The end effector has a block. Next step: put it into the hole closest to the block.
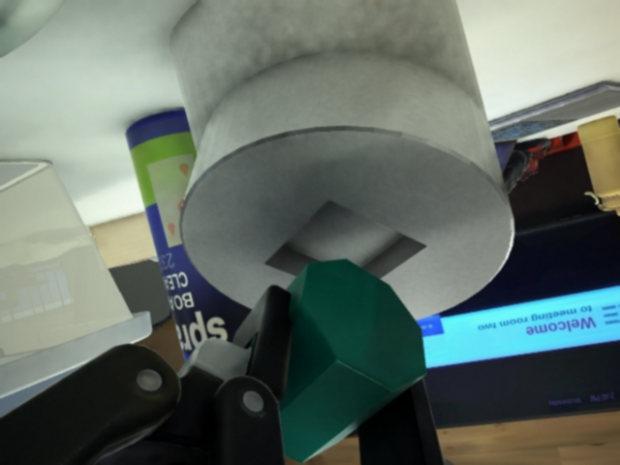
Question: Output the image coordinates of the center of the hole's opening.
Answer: (342, 255)

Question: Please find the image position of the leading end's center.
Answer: (329, 311)

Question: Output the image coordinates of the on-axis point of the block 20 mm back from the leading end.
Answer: (323, 361)

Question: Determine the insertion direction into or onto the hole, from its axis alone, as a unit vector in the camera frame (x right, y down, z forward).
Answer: [0.06, -0.79, 0.62]

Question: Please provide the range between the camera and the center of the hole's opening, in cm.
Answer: 16.3 cm

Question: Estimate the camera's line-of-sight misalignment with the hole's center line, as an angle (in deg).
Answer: 55

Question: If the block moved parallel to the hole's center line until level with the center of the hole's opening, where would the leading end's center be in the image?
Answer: (331, 254)

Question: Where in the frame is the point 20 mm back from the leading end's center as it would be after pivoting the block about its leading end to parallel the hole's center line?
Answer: (326, 373)

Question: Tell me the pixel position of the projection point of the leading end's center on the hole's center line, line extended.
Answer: (340, 312)

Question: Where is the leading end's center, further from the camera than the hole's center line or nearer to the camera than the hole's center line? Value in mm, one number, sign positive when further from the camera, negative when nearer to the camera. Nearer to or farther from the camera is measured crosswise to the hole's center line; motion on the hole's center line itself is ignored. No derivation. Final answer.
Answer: -0.3

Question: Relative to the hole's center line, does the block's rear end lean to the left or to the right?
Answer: Left

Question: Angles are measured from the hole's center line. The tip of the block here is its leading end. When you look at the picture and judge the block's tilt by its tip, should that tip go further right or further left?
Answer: The tip should go further left.

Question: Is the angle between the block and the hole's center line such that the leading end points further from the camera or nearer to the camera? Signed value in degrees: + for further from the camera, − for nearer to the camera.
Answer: 18

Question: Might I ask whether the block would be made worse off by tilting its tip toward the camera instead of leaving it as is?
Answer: No

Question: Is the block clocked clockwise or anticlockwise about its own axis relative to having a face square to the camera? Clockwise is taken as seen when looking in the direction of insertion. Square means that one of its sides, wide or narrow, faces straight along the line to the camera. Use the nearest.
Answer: Clockwise

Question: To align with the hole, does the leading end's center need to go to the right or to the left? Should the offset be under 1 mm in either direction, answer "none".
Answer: Right

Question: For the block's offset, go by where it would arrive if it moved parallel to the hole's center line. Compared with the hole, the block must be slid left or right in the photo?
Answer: Right
